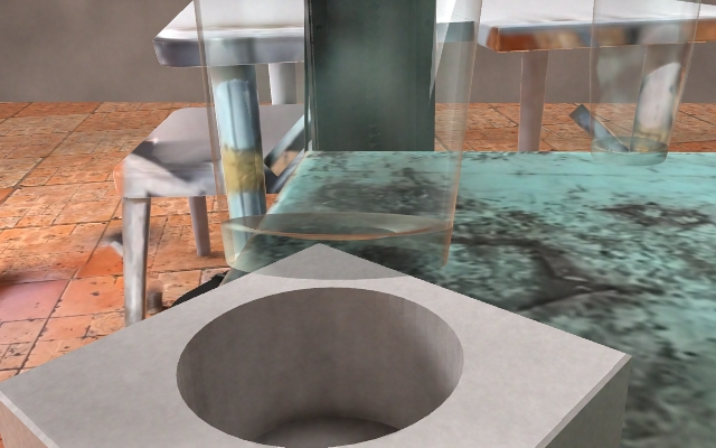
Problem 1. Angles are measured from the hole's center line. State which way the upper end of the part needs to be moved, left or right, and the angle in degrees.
Left, 3 degrees
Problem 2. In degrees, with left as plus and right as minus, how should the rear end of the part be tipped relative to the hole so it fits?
+3°
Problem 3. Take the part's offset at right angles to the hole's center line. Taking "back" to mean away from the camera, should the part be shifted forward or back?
forward
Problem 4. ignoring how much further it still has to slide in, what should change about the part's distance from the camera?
make it closer
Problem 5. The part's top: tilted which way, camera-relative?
Away from the camera.
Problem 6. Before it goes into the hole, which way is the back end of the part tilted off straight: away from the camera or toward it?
The back end is tilted 15° away from the camera.
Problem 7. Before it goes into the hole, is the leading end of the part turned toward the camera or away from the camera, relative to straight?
toward
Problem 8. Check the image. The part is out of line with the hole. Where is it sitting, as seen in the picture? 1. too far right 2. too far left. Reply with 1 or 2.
1
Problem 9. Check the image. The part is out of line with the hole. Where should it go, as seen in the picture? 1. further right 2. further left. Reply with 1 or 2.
2
